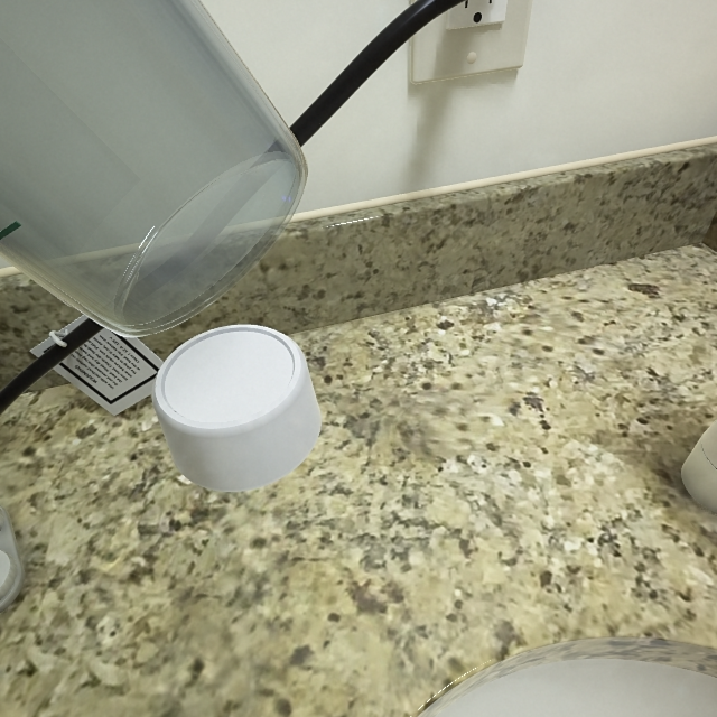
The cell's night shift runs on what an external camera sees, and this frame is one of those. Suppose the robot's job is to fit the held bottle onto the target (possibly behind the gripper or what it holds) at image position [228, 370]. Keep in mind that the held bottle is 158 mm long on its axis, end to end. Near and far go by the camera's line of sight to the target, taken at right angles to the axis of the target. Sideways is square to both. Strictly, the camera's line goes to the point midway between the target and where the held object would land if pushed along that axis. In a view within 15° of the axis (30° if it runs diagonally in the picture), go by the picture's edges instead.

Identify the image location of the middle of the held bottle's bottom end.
[209, 240]
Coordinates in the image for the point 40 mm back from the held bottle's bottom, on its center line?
[42, 70]
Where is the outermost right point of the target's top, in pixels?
[301, 349]
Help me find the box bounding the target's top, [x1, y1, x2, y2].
[151, 321, 304, 430]
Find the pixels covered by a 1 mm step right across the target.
4.7
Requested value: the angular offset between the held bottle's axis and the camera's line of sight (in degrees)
71 degrees
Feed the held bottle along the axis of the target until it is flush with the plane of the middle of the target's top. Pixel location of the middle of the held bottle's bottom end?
[230, 317]
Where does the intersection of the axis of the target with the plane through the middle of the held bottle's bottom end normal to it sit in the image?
[204, 291]
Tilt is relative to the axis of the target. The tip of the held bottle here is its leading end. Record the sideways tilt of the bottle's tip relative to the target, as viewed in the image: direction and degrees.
Right, 28°
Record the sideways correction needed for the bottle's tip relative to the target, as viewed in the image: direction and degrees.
Left, 28°
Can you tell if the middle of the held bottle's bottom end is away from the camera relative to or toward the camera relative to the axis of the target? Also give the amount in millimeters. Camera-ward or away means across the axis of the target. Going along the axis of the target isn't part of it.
Away, 18.2 mm
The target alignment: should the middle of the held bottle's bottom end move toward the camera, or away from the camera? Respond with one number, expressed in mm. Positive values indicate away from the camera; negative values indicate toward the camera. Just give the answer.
-18.2
